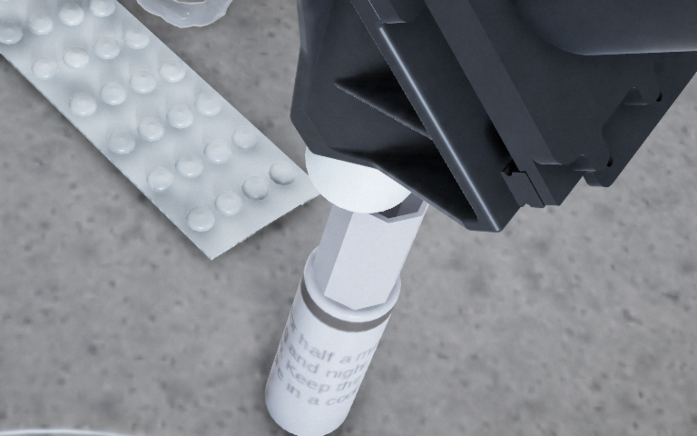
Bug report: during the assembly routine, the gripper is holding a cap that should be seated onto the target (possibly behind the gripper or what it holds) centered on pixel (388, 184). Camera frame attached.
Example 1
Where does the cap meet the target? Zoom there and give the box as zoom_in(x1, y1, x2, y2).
zoom_in(260, 60, 530, 330)
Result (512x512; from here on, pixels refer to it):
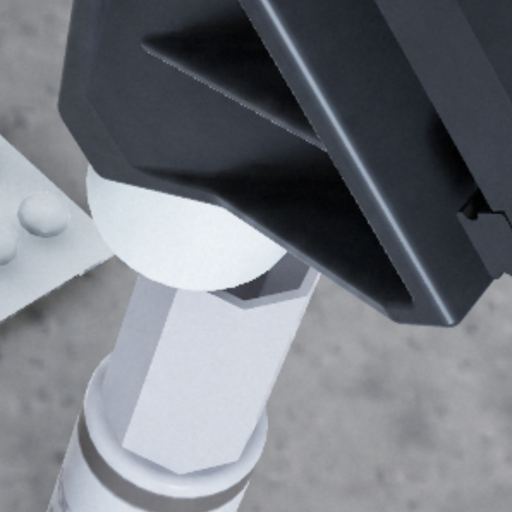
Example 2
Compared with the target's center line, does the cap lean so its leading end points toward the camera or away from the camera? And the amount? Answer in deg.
away, 6.0°
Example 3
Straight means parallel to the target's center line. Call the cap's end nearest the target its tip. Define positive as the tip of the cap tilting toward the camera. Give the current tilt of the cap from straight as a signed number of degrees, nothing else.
-6.0
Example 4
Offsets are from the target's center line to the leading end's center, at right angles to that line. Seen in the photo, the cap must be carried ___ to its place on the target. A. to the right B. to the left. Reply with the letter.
A
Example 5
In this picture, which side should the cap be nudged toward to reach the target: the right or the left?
It should be nudged toward the right.
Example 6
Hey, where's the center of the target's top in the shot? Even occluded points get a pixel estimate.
(244, 235)
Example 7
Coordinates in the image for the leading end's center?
(192, 201)
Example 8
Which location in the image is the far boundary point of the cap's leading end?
(223, 117)
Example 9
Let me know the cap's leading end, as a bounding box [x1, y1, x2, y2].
[86, 111, 298, 295]
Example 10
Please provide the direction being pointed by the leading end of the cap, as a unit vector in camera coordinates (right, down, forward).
[-0.15, 0.49, 0.86]
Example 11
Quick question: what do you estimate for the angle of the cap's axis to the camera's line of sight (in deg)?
32.5°
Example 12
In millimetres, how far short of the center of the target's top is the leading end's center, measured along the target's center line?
4.0 mm
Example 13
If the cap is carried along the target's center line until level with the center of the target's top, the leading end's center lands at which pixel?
(186, 218)
